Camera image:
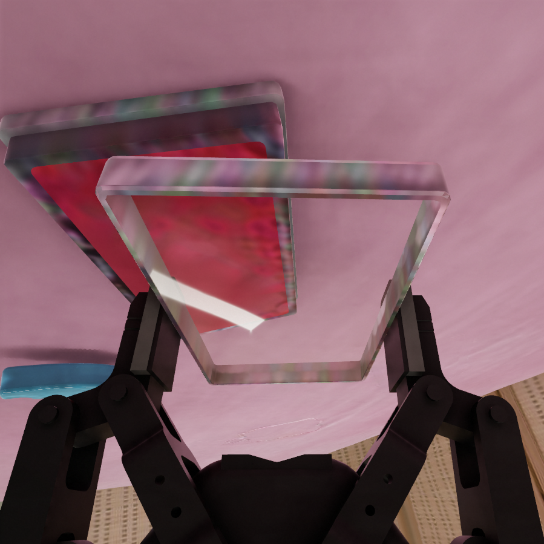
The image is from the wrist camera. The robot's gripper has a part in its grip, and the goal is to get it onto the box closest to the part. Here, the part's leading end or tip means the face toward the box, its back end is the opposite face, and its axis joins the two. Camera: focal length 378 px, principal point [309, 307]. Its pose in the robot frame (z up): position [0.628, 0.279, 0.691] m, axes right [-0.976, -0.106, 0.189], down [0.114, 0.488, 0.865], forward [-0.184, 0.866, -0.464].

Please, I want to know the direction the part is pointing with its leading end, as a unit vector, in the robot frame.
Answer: [-0.18, 0.03, -0.98]

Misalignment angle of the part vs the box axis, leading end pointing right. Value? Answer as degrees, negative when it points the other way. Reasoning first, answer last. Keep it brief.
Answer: Leading end at [284, 302]
10 mm back along its center line: [283, 325]
If it were straight, that would be at [288, 326]
The difference has a component of 5.0 px left
At about 2.73 px/mm, that's 5.0 / 2.73 = 1.8 mm
Its back end leans asin(1.8 / 10) = 10° that way, so its leading end points right
Answer: +10

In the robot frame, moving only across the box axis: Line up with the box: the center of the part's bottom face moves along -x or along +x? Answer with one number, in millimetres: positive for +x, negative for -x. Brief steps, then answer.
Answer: Move right ≈ -29.3 mm, along [-1.00, -0.02, 0.00]
Move to the far side ≈ 7.5 mm, along [-0.02, 1.00, 0.00]
x: -29.3 × -1.0 + 7.5 × -0.02 = 29.2 mm
Answer: +29.2

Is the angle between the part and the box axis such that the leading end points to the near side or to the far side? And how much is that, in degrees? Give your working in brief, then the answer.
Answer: Leading end at [284, 302]
10 mm back along its center line: [283, 325]
If it were straight, that would be at [288, 326]
The difference has a component of 0.4 px to the near side
At about 1.21 px/mm, that's 0.4 / 1.21 = 0.3 mm
Its back end leans asin(0.3 / 10) = 2° that way, so its leading end points to the far side
Answer: Far side, 2°

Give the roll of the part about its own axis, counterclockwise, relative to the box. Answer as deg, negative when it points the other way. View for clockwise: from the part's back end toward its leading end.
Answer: -3

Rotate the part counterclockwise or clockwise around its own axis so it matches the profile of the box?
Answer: Counterclockwise

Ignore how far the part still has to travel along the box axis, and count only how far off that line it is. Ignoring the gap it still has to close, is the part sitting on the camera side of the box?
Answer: Yes

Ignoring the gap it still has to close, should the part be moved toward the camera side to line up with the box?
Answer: No

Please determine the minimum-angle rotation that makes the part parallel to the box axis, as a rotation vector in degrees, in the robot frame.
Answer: [-2, -11, 0]

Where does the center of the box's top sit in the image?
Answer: [204, 268]

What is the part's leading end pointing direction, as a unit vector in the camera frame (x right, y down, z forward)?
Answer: [-0.01, -0.86, 0.51]

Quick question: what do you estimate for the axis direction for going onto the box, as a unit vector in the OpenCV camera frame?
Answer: [-0.19, -0.87, 0.46]

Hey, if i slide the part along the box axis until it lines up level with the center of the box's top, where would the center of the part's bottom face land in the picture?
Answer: [274, 250]
